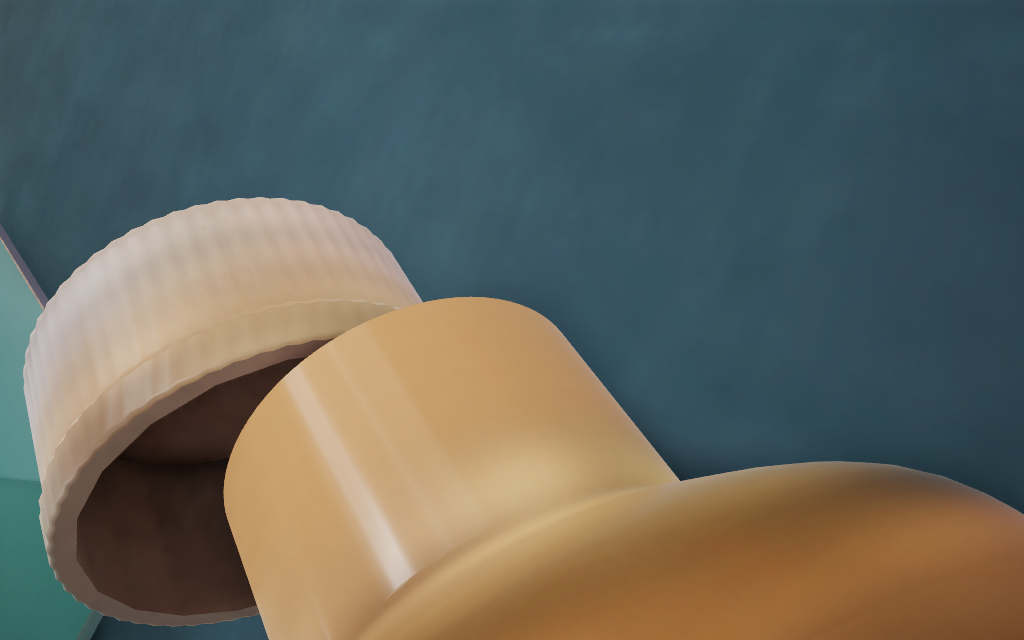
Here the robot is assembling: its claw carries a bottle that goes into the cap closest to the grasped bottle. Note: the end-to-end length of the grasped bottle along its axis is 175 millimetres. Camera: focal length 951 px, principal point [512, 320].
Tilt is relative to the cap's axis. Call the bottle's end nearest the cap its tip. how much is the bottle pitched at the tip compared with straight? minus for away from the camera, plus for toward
-6°

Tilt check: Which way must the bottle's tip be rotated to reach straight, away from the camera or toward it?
The tip must be rotated 6° toward the camera.

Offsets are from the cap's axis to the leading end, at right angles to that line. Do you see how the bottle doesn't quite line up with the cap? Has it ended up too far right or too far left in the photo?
It's ended up too far right.

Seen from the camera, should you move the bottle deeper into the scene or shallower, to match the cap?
Deeper

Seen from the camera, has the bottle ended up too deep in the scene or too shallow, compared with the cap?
Too shallow
